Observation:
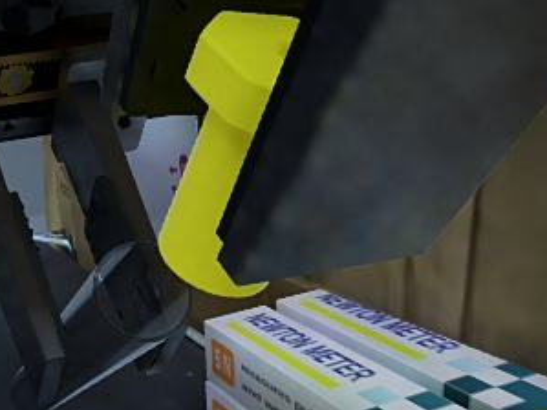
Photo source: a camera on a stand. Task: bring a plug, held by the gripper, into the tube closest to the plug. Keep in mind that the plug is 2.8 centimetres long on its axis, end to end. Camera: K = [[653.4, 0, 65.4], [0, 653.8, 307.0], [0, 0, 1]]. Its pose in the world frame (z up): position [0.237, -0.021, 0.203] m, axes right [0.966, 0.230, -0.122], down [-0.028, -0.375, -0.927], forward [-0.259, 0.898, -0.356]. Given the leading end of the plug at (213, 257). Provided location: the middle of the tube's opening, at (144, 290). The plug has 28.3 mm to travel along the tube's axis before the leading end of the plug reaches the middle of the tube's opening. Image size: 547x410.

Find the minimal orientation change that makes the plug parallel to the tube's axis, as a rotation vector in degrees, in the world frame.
[27, 9, -10]
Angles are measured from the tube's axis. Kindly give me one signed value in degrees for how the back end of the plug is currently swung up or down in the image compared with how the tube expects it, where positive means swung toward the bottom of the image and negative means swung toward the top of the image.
-30.0°
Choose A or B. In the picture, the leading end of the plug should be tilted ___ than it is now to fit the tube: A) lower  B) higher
B
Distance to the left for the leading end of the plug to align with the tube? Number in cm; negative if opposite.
0.10
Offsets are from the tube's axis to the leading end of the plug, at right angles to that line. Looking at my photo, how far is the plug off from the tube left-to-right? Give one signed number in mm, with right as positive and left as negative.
+1.0 mm
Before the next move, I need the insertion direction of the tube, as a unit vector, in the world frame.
[-0.43, 0.72, -0.55]
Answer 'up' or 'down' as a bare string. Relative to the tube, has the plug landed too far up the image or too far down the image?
down
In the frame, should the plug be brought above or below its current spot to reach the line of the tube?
Above
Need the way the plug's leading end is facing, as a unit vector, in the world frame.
[-0.40, 0.31, -0.86]
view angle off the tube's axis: 23.6°
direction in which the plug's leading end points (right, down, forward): [-0.21, 0.69, 0.69]
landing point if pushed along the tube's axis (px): (150, 308)
